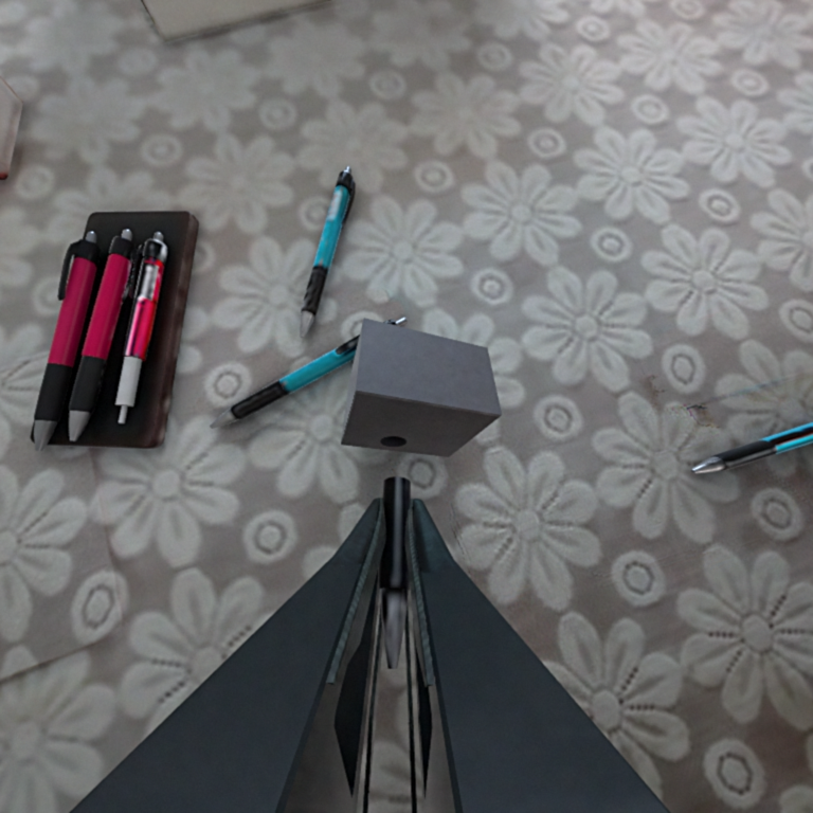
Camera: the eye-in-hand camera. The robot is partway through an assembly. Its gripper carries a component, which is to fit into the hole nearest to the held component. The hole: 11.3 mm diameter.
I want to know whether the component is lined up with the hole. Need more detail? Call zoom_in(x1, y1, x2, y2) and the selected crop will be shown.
zoom_in(280, 360, 530, 610)
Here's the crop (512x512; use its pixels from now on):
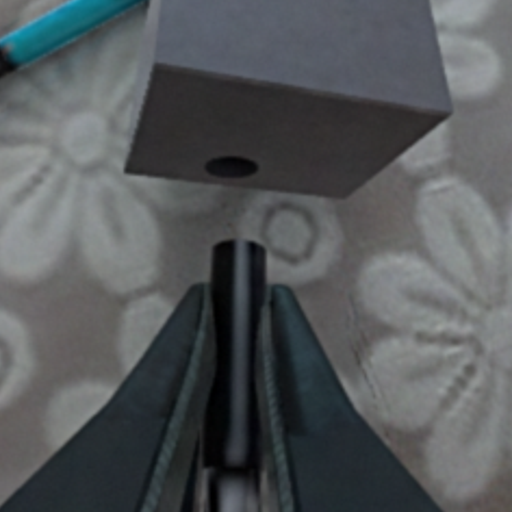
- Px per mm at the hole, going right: 4.9
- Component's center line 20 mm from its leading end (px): (235, 372)
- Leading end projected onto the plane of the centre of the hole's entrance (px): (239, 156)
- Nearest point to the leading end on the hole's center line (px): (229, 259)
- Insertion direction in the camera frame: [0.00, -0.86, 0.52]

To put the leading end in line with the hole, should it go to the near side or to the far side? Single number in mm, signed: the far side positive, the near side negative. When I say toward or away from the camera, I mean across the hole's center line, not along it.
+5.6

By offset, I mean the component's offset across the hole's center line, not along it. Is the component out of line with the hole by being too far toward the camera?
Yes
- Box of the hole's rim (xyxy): [204, 156, 259, 178]
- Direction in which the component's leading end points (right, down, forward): [0.00, -0.76, 0.64]

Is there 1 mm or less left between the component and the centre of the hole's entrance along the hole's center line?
No

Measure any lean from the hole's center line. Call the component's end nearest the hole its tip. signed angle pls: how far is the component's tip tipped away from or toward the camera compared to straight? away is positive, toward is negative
+9°

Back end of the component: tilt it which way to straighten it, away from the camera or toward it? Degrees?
Away from the camera, 9°
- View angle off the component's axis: 66°
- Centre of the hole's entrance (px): (231, 167)
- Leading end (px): (238, 251)

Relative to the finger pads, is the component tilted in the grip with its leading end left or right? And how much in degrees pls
0°
